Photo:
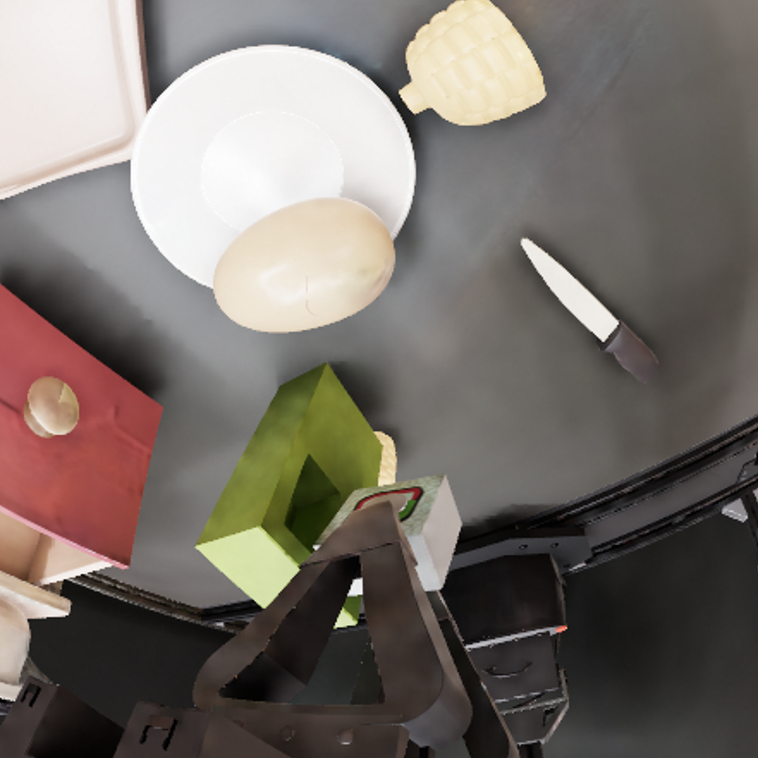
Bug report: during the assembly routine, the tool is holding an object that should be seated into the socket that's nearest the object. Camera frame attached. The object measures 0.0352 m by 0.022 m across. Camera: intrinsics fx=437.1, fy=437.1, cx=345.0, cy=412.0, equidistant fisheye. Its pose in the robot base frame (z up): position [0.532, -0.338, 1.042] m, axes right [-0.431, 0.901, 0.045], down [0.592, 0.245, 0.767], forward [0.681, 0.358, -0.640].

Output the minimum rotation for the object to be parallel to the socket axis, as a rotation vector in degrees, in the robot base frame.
[-5, -8, 1]
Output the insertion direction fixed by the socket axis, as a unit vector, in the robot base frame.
[0.85, -0.52, 0.00]
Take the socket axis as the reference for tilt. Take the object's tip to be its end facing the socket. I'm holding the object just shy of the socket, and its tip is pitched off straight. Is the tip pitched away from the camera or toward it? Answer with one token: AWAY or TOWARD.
AWAY
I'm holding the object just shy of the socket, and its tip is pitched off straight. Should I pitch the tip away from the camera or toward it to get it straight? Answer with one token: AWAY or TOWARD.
TOWARD
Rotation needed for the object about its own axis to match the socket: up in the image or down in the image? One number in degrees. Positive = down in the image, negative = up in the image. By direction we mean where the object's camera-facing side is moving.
15
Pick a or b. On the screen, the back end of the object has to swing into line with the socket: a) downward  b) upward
b
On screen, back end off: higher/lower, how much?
Lower, 9°
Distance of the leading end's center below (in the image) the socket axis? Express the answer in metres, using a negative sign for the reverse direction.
0.0145
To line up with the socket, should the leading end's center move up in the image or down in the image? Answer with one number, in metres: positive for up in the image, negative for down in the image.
0.0145
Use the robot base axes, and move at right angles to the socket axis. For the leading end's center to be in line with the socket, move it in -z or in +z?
-z
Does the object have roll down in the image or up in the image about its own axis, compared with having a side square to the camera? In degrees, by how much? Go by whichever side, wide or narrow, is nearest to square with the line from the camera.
Down, 33 degrees
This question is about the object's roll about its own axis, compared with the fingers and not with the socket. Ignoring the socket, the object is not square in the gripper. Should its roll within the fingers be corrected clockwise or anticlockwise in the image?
Anticlockwise
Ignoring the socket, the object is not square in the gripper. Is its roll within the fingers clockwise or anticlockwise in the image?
Clockwise
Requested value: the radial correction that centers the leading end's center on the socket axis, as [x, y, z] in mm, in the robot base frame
[-3.9, -6.3, -12.5]
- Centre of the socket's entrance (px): [315, 507]
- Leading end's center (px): [345, 540]
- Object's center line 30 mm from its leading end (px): [426, 531]
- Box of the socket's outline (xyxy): [282, 451, 341, 567]
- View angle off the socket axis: 59 degrees
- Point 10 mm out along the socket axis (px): [338, 499]
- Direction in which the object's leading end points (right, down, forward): [-0.85, 0.23, 0.48]
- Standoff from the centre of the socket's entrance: 0.0073 m
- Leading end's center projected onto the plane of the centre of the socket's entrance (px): [328, 545]
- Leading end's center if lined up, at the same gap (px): [332, 501]
